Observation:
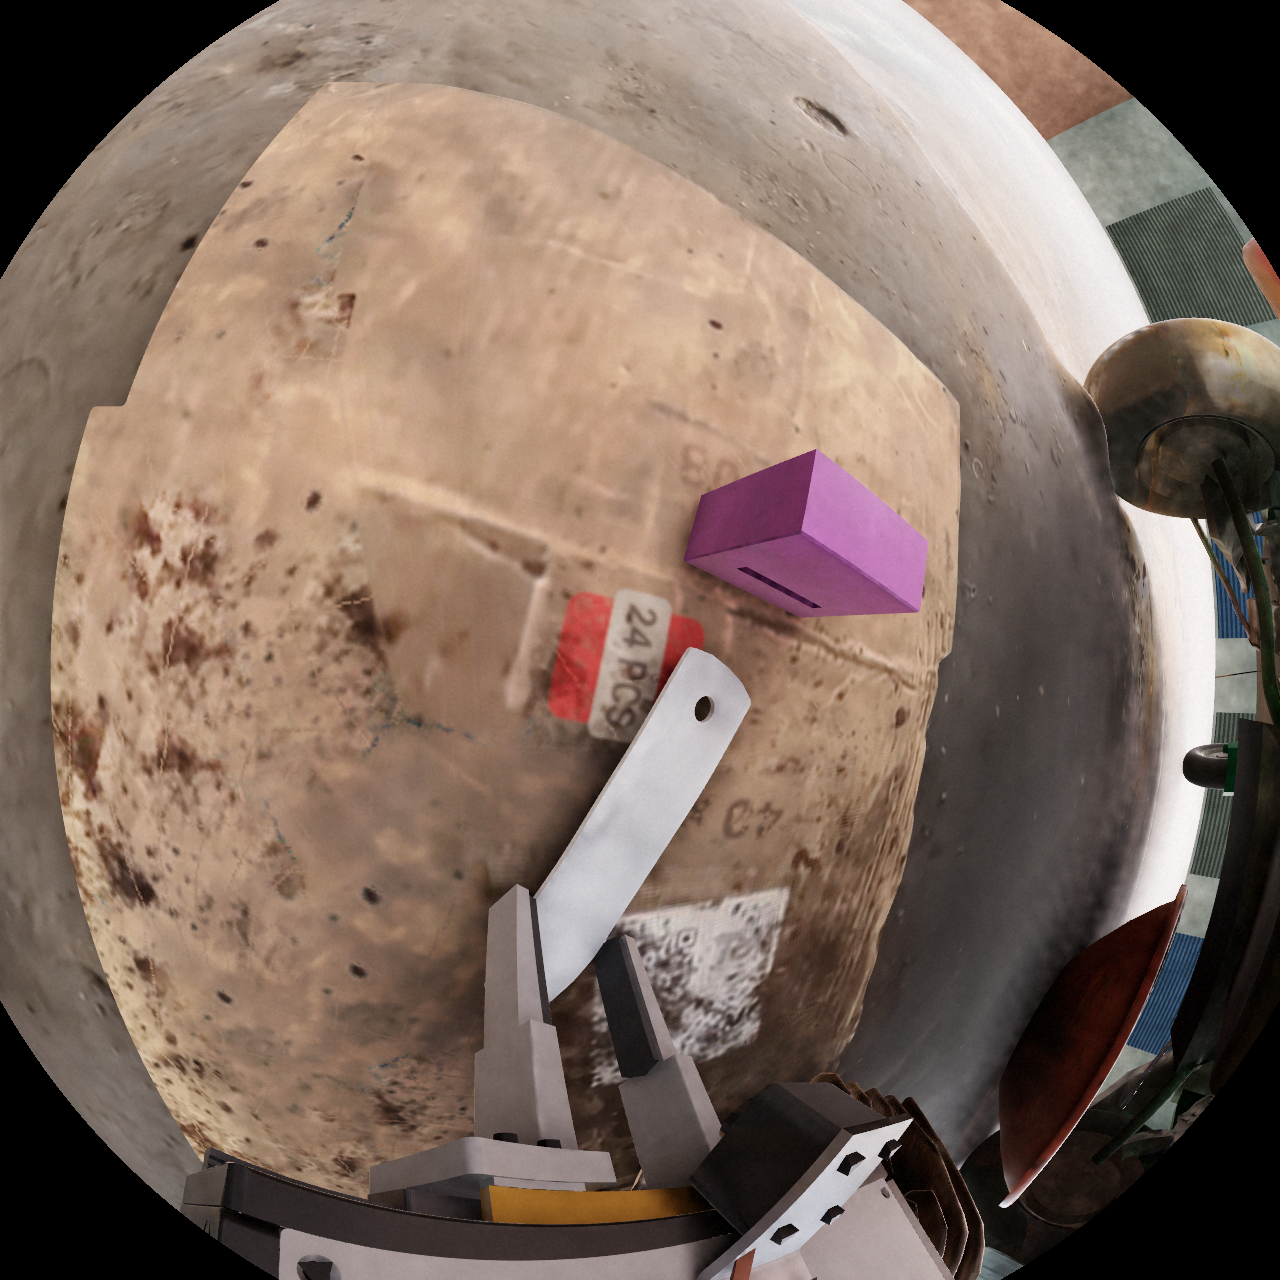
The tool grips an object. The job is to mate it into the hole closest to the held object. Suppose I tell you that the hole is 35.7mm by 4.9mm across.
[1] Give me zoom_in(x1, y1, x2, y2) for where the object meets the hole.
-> zoom_in(390, 280, 1110, 1000)
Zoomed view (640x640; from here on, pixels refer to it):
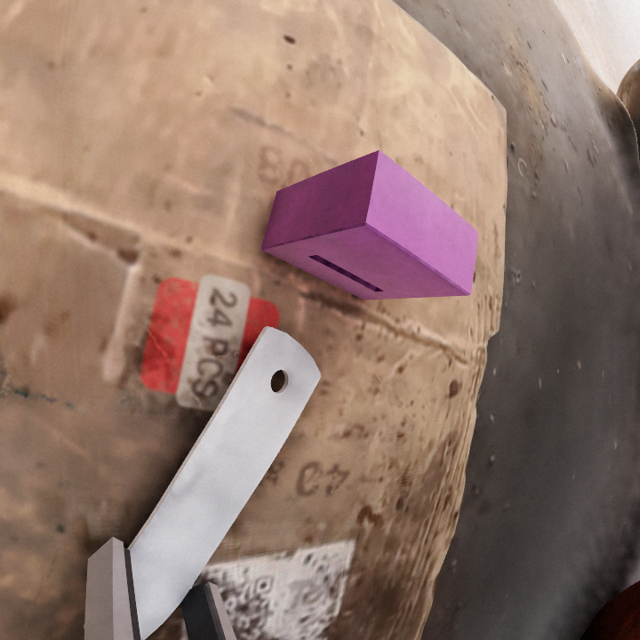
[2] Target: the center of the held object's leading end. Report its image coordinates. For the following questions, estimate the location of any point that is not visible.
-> (300, 345)
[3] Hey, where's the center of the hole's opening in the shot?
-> (348, 274)
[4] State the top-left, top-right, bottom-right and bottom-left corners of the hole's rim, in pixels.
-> (308, 256), (316, 254), (384, 291), (375, 291)
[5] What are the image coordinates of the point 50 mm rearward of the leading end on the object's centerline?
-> (224, 470)
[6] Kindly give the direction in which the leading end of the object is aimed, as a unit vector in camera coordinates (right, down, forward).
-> [0.52, -0.81, 0.26]
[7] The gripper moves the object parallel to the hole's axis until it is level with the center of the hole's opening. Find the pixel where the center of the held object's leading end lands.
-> (320, 264)
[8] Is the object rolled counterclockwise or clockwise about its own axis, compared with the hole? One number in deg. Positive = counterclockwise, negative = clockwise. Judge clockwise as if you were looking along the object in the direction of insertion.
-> -8.1
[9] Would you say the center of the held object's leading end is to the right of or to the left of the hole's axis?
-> Left
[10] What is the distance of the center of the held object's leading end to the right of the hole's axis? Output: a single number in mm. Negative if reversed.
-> -11
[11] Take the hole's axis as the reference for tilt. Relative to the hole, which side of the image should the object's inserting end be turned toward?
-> Left
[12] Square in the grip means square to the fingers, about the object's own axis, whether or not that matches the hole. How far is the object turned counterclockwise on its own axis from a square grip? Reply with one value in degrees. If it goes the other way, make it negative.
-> -7.1
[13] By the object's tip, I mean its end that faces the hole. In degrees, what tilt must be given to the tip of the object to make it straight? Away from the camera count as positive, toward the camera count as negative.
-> -10.8°
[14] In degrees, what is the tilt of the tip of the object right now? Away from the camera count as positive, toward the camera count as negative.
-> +10.8°
